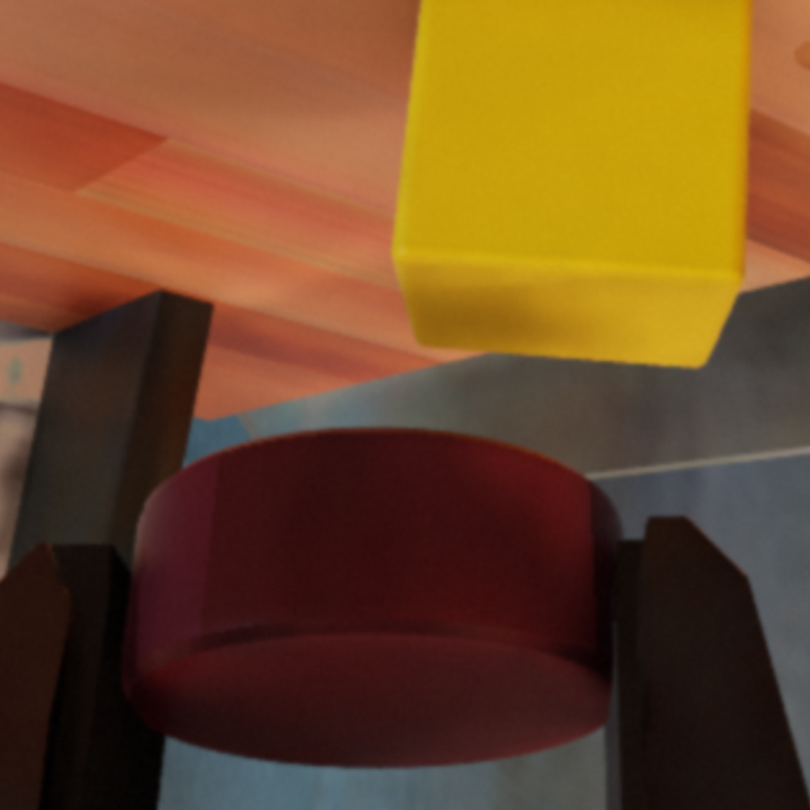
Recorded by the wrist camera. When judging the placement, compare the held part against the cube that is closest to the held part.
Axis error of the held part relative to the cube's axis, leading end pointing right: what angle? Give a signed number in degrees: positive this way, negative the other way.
-5
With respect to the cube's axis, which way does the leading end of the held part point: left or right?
left
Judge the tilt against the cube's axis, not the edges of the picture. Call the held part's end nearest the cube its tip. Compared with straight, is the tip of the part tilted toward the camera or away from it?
The tip is tilted 14° away from the camera.
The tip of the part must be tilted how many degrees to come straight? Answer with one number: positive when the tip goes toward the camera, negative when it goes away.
+14°
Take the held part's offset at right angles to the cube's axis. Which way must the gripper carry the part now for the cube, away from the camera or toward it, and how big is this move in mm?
Toward the camera, 2.4 mm.
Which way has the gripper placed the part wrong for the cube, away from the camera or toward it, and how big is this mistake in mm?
Away from the camera, 2.4 mm.
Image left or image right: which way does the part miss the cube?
Image left
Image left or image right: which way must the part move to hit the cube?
Image right
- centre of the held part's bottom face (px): (385, 521)
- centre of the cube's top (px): (563, 320)
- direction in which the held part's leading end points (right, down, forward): [-0.02, -0.83, 0.56]
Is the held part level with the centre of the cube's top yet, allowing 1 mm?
no
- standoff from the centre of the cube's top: 19.2 mm
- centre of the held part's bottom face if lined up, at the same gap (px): (548, 531)
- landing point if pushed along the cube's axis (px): (408, 314)
